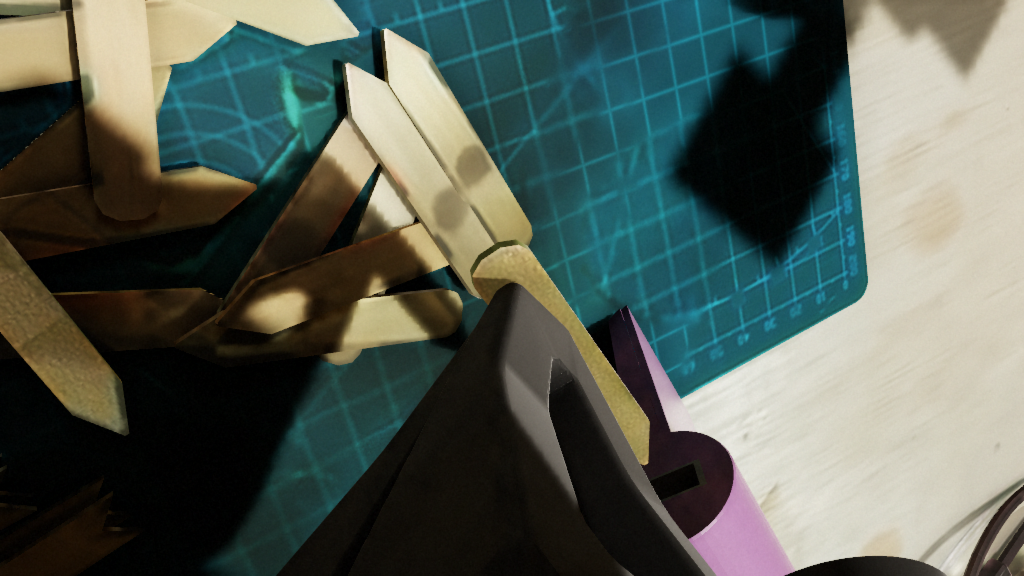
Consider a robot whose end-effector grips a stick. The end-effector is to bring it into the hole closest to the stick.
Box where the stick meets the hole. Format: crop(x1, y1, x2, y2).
crop(580, 396, 760, 576)
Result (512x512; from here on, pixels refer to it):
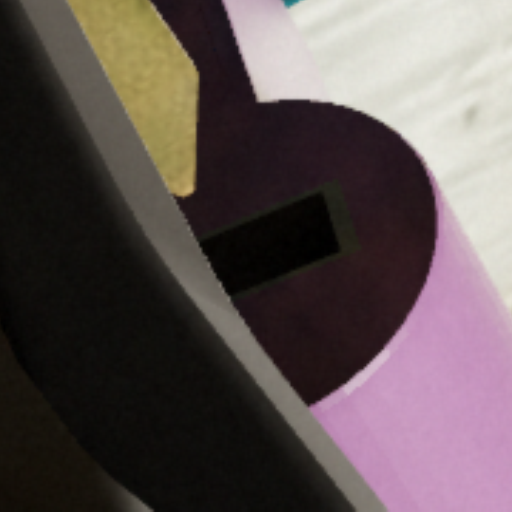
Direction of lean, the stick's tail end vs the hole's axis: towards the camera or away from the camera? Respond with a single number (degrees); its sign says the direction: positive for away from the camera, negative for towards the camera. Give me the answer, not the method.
-7
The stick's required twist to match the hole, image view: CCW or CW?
CW
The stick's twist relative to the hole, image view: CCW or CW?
CCW
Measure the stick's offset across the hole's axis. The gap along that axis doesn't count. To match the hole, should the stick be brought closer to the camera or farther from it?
Farther
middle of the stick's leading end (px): (183, 185)
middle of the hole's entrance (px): (235, 260)
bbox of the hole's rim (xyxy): [135, 190, 340, 329]
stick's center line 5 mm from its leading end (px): (152, 142)
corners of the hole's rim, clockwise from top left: (135, 268), (321, 190), (340, 251), (148, 329)
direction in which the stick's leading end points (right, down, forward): [0.49, 0.66, 0.57]
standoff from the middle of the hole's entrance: 10.0 mm
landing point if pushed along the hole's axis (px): (244, 280)
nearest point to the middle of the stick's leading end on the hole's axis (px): (175, 164)
